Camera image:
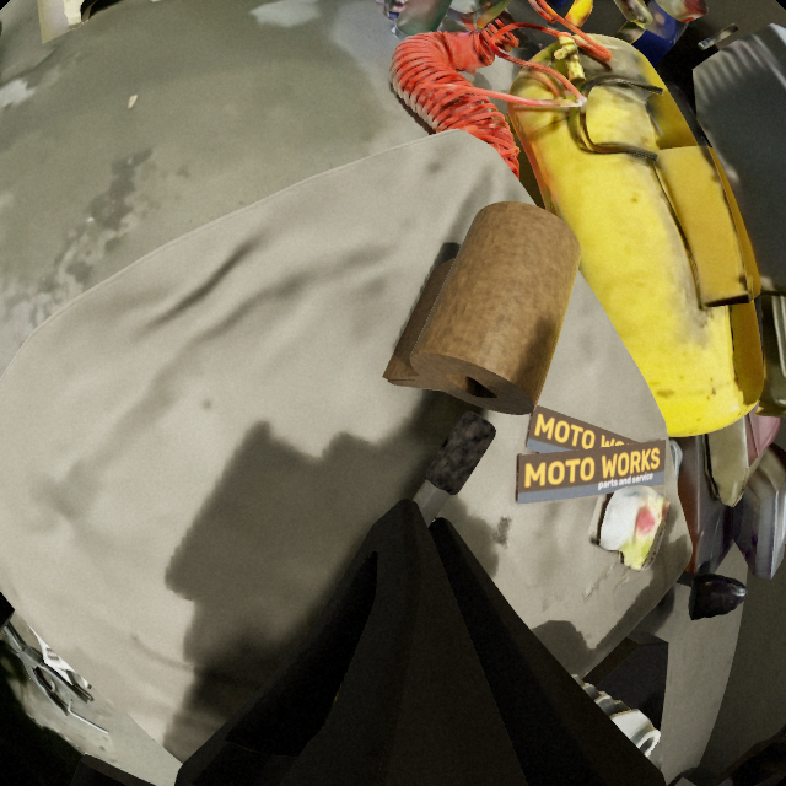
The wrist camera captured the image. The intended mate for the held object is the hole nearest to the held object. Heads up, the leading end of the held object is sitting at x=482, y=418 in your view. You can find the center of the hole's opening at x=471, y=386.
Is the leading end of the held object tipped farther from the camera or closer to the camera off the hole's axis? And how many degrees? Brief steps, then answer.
If it were straight, the held object would be seen about 78° from end-on
It's seen about 83° from end-on
Its back end leans 83 - 78 = 5° farther from the camera, so its leading end points closer to the camera
Final answer: 5° closer

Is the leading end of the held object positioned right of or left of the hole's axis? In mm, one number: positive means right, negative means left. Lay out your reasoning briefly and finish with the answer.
Leading end at x=482, y=418, hole at x=471, y=386
Gap along the axis ≈ 5.7 mm
Pushed straight in, it lands at x=491, y=397
Its miss has a component of 22.8 px right
Scale that way ≈ 4.06 px/mm
Offset = 22.8 / 4.06 = 5.6 mm
Final answer: 5.6

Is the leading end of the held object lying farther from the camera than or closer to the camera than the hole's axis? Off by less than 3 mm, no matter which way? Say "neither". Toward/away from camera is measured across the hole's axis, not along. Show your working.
Leading end at x=482, y=418, hole at x=471, y=386
Gap along the axis ≈ 5.7 mm
Pushed straight in, it lands at x=491, y=397
Its miss has a component of 2.5 px farther from the camera
Scale that way ≈ 1.12 px/mm
Offset = 2.5 / 1.12 = 2.2 mm
Final answer: neither

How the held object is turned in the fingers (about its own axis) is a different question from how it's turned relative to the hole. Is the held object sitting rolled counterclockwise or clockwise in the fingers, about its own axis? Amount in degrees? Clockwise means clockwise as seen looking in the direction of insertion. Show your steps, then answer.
Across its leading end, its midline runs from x=471, y=410 to x=493, y=426
Square in the fingers, that would run from x=469, y=409 to x=495, y=427
So it's rolled about 14° clockwise
Final answer: 14° clockwise

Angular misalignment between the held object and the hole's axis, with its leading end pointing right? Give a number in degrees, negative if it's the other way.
10

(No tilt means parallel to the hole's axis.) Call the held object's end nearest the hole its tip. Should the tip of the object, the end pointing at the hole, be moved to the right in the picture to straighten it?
No
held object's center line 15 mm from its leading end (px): x=449, y=470
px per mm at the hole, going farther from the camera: 1.2
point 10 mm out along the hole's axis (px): x=455, y=424
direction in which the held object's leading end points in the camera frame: [0.55, -0.84, 0.05]
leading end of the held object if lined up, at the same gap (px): x=462, y=407
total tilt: 11°
